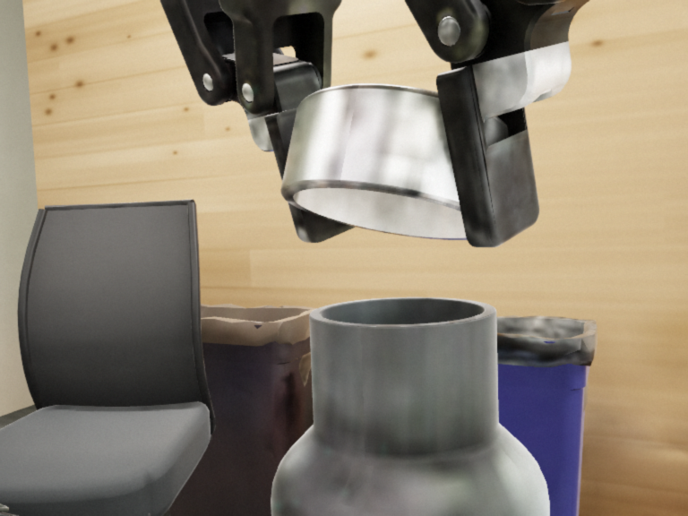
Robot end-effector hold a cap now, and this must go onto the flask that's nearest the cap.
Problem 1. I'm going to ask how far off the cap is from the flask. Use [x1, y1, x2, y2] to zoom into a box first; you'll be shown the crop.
[150, 40, 540, 430]
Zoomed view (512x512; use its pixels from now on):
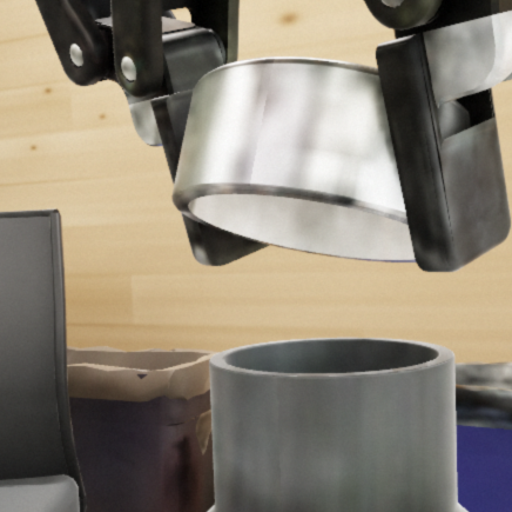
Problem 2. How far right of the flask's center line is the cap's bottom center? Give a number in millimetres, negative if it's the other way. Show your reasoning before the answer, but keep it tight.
Bottom at (313,230), flask at (330,353)
Gap along the axis ≈ 24.5 mm
Pushed straight on, it lands at (318,356)
Its miss has a component of 12.0 px left
Scale that way ≈ 5.09 px/mm
Offset = 12.0 / 5.09 = 2.4 mm
=> -2.4
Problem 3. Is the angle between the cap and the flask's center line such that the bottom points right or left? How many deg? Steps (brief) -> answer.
Bottom at (313,230)
20 mm back along its center line: (331,131)
If it were straight, that would be at (310,126)
The difference has a component of 21.1 px right
At about 5.17 px/mm, that's 21.1 / 5.17 = 4.1 mm
Its top leans asin(4.1 / 20) = 12° that way, so its bottom points left
=> 12 degrees left
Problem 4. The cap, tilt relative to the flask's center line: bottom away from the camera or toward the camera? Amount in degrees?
11 degrees toward
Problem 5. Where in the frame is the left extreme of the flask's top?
(208,357)
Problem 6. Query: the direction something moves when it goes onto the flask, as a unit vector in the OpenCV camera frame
[0.04, 1.00, 0.07]
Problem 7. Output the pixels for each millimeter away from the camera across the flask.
0.8
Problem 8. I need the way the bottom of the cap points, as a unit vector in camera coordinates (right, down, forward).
[-0.18, 0.98, -0.11]
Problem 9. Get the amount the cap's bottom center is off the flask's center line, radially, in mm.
3.5
